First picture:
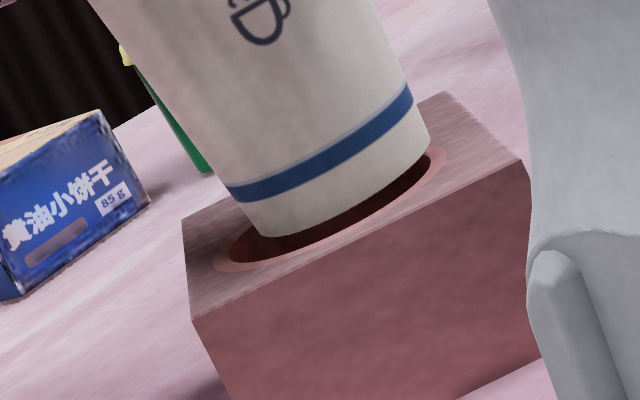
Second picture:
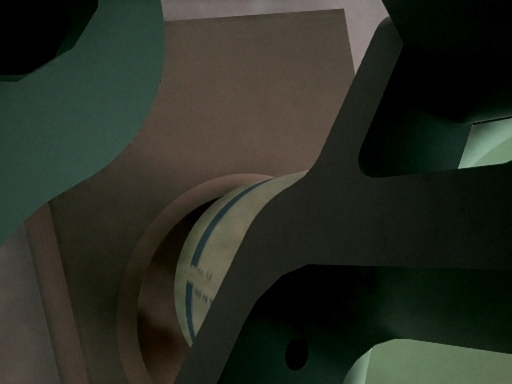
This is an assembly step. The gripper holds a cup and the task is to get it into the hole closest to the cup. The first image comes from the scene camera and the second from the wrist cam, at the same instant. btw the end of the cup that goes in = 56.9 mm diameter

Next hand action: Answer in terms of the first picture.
Tilt the cup's back end 4 degrees to the right, pivoting on its leading end. Move the cup 6.3 mm to the left and 5.3 mm nearer to the camera. Then guide it straight in.
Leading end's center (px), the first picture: (344, 184)
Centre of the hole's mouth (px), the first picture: (328, 207)
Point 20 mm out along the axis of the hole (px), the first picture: (295, 139)
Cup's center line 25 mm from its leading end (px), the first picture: (298, 103)
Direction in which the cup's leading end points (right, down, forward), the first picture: [0.48, 0.84, 0.24]
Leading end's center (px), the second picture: (272, 282)
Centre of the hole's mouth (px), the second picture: (250, 308)
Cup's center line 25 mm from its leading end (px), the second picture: (326, 301)
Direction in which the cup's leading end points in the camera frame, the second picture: [-0.44, -0.02, 0.90]
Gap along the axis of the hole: 2.4 mm
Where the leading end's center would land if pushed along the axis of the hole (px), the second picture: (267, 281)
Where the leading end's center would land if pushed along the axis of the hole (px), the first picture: (348, 192)
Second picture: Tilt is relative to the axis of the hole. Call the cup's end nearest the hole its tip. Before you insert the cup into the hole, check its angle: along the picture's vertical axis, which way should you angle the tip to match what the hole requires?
Down
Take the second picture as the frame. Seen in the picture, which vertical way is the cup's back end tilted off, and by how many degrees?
Down, 3°
